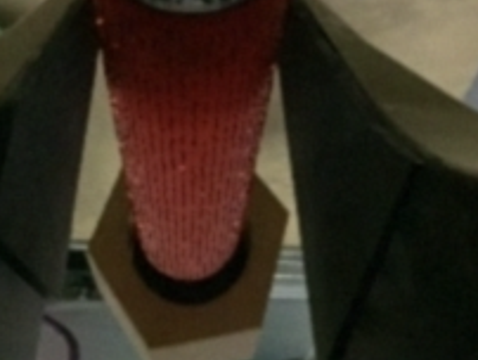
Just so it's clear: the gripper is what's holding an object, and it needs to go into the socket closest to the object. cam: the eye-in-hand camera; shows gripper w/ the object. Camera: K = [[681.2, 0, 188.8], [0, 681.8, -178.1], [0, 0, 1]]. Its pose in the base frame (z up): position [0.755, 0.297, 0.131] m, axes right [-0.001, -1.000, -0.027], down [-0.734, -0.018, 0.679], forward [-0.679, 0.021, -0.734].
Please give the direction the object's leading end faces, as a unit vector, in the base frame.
[-1.00, 0.00, -0.05]
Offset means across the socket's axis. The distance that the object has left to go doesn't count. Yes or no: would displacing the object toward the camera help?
Yes
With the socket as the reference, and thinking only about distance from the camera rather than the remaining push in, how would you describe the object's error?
Further from the camera than the target
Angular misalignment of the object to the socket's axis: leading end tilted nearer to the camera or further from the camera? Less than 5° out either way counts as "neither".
neither
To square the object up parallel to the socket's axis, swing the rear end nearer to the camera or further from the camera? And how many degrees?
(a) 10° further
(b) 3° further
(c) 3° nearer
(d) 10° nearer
b
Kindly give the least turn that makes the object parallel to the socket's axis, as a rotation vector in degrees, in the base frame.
[0, 3, 0]
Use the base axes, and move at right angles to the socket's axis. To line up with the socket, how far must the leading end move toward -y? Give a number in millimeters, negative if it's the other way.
+0.4
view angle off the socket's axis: 16°
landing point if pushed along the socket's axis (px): (188, 221)
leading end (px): (188, 219)
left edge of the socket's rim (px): (127, 231)
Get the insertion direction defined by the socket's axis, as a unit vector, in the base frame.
[-1.00, 0.00, 0.00]
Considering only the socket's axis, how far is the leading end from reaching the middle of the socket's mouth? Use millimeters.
Hard to tell at this size: probably 0 to 10 mm. A closer look would help.
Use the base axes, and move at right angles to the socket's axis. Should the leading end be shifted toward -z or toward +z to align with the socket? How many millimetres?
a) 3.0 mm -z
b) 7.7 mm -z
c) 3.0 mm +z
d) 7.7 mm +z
c
